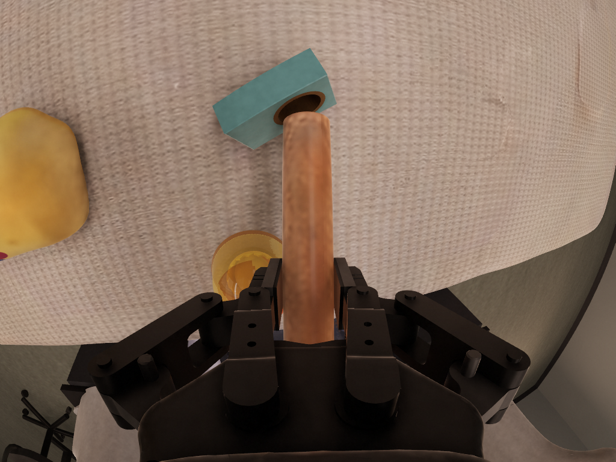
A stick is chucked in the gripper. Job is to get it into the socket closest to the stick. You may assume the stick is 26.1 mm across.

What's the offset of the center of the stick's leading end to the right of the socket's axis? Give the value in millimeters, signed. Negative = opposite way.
-0.1
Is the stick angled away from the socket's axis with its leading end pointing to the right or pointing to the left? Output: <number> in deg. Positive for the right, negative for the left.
24
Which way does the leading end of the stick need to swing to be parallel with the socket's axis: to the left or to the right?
left
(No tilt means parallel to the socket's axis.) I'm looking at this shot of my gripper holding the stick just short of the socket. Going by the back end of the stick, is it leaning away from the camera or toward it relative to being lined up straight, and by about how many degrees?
Toward the camera, 7°
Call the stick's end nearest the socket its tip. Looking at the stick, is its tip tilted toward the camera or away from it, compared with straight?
away
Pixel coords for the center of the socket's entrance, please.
(299, 108)
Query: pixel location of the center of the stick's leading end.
(306, 121)
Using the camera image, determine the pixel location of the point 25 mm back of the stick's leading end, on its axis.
(306, 163)
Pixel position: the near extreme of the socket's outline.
(294, 99)
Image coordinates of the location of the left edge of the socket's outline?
(278, 119)
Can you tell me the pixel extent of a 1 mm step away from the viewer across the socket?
0.7
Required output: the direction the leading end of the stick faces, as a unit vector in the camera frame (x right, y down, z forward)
[-0.01, -1.00, 0.09]
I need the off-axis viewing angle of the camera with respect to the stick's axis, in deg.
63 degrees
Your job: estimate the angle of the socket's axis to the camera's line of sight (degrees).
65 degrees
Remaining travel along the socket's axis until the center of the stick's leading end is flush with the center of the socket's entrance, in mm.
9.1 mm
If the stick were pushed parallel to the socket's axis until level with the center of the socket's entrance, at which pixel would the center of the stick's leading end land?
(299, 109)
